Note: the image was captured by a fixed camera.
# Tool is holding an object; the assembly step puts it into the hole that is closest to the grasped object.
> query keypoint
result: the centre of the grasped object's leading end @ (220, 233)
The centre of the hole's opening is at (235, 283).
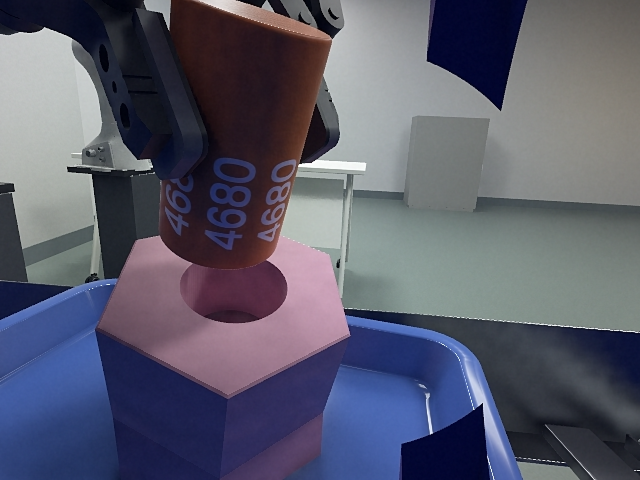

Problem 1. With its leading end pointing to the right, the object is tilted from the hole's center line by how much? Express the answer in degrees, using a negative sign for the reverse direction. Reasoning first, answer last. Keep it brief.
Leading end at (220, 233)
50 mm back along its center line: (242, 103)
If it were straight, that would be at (228, 100)
The difference has a component of 14.1 px to the right
At about 3.34 px/mm, that's 14.1 / 3.34 = 4.2 mm
Its tail end leans asin(4.2 / 50) = 5° that way, so its leading end points to the left
So: -5

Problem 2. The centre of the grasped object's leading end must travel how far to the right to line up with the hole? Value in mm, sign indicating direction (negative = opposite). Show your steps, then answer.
Leading end at (220, 233), hole at (235, 283)
Gap along the axis ≈ 25.1 mm
Pushed straight in, it lands at (217, 282)
Its miss has a component of 17.8 px to the left
Scale that way ≈ 2.44 px/mm
Offset = 17.8 / 2.44 = 7.3 mm
So: 7.3
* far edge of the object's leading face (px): (224, 204)
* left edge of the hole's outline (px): (180, 281)
